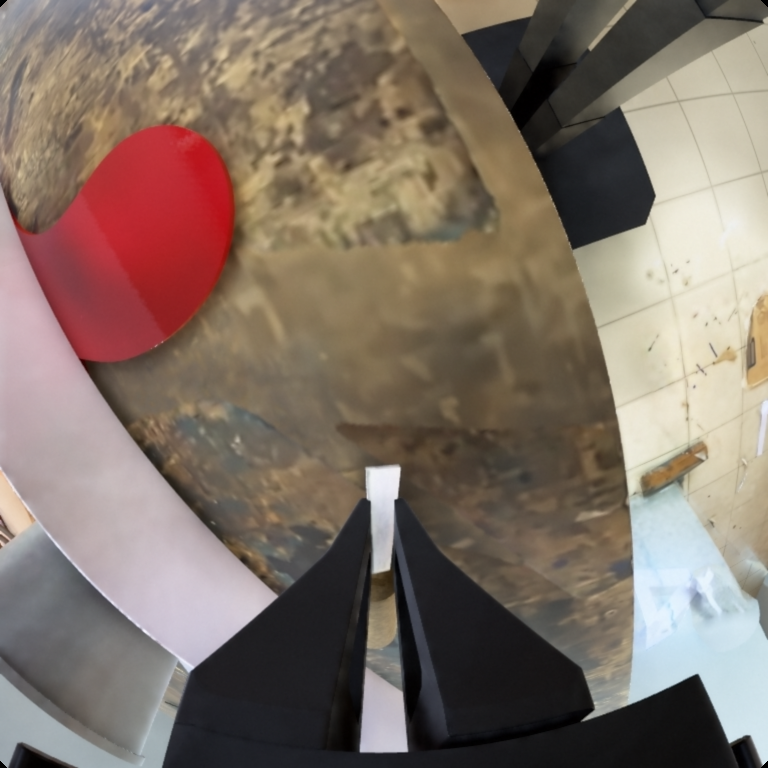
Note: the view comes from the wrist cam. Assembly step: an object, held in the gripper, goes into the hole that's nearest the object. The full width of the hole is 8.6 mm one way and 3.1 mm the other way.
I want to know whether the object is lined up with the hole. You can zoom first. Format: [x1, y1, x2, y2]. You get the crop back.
[310, 470, 430, 590]
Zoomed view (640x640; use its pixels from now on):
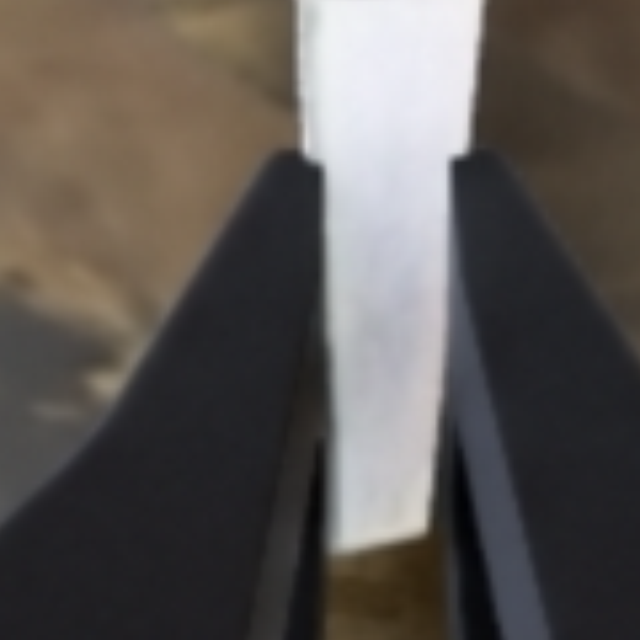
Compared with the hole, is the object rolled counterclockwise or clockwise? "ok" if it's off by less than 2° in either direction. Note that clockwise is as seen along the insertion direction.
counterclockwise
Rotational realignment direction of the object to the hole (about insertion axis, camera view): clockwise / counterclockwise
clockwise
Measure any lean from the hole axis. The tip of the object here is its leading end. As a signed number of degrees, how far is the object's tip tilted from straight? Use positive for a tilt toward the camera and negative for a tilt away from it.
+11.5°
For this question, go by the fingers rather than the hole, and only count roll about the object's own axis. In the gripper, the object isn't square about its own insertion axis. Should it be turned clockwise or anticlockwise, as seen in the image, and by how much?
clockwise, 8.0°
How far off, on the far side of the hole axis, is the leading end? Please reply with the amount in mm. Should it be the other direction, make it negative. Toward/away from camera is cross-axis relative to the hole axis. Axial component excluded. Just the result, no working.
0.2
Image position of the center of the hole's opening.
(335, 594)
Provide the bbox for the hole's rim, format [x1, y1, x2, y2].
[262, 565, 408, 622]
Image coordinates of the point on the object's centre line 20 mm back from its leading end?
(379, 270)
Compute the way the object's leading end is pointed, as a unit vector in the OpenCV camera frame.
[-0.02, 0.98, 0.20]
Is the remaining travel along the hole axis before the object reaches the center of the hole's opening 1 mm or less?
no
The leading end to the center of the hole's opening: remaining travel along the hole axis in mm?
5.4 mm
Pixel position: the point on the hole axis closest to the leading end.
(334, 543)
